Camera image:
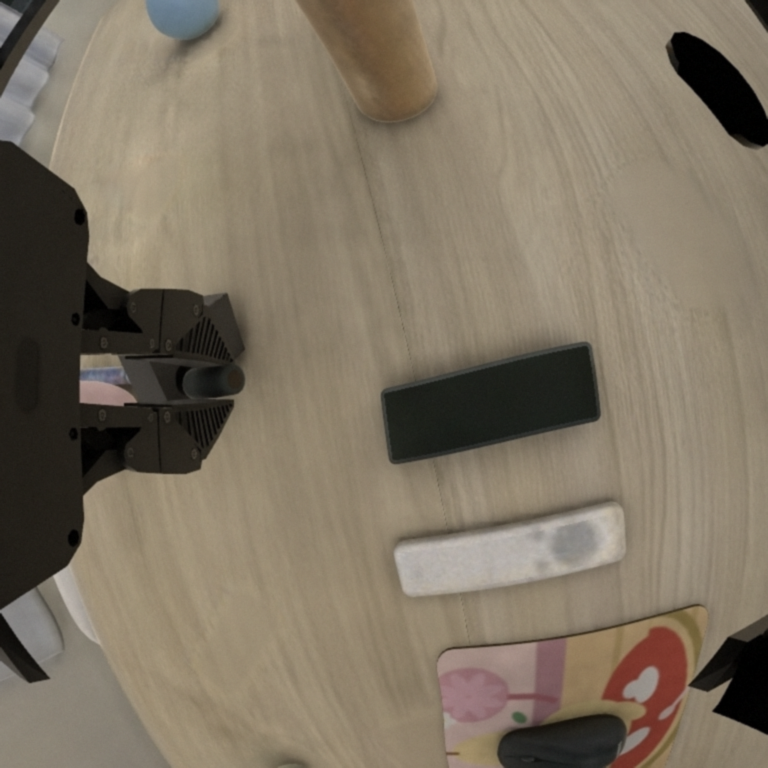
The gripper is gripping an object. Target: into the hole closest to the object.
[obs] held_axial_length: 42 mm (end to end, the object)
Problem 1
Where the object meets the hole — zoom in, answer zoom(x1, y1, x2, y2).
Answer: zoom(160, 320, 300, 460)
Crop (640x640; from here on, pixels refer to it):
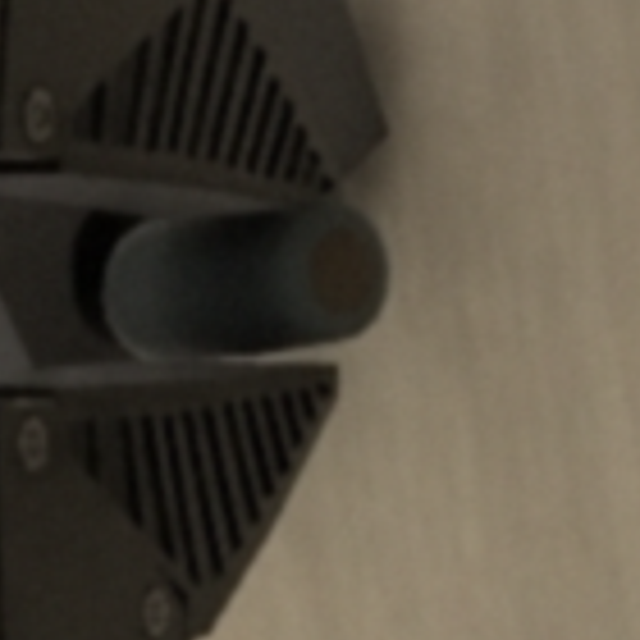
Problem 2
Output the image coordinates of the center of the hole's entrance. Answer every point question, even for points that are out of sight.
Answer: (121, 270)
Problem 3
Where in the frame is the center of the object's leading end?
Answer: (158, 291)
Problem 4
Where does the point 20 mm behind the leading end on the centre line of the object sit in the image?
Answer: (243, 291)
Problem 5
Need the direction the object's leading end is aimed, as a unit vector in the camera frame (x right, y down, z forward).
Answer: [-0.86, 0.00, 0.51]
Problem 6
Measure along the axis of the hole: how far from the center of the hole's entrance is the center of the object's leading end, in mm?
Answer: 7 mm
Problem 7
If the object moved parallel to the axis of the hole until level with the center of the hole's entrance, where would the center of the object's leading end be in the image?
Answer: (118, 290)
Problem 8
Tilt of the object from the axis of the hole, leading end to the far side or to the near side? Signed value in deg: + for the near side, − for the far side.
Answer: -15
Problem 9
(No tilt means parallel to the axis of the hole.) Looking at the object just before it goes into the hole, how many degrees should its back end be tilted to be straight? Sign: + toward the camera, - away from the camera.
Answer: -15°
